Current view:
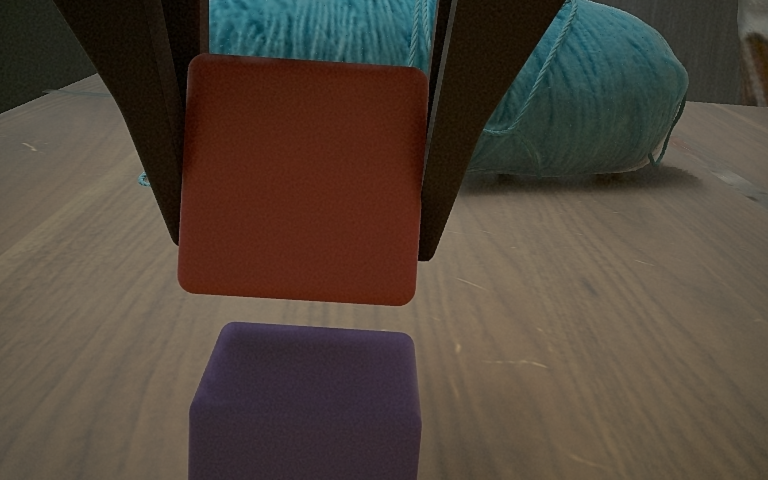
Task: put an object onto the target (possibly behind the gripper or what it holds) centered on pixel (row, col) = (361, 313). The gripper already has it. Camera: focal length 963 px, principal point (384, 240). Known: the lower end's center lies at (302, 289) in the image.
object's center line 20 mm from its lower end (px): (309, 186)
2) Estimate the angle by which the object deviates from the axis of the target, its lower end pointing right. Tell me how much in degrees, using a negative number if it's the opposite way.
-0.4
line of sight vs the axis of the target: 65.7°
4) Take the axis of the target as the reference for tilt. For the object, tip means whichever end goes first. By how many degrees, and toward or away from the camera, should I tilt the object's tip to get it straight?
14.0 degrees, away from the camera.
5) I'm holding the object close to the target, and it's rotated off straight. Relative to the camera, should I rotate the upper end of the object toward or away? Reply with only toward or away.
toward
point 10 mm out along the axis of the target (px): (315, 314)
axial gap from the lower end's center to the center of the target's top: 14.1 mm
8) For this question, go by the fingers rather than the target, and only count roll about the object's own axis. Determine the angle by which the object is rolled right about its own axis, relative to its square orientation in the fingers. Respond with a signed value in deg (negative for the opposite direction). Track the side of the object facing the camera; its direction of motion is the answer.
+0.4
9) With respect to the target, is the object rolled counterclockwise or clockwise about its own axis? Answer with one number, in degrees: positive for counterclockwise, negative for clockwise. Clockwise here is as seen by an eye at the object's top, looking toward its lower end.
-0.6
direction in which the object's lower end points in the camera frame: [-0.06, 1.00, 0.05]
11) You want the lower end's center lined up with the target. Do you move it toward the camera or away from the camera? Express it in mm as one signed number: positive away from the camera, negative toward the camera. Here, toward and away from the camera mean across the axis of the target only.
-2.2
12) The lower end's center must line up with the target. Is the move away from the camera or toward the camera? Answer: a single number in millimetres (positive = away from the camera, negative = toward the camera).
-2.2
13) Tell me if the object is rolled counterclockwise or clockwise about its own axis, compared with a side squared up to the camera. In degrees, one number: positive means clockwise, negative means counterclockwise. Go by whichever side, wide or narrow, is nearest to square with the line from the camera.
+3.7
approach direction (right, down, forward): [-0.07, 0.95, 0.29]
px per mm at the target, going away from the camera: 2.1
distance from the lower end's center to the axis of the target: 3.5 mm
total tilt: 14.0°
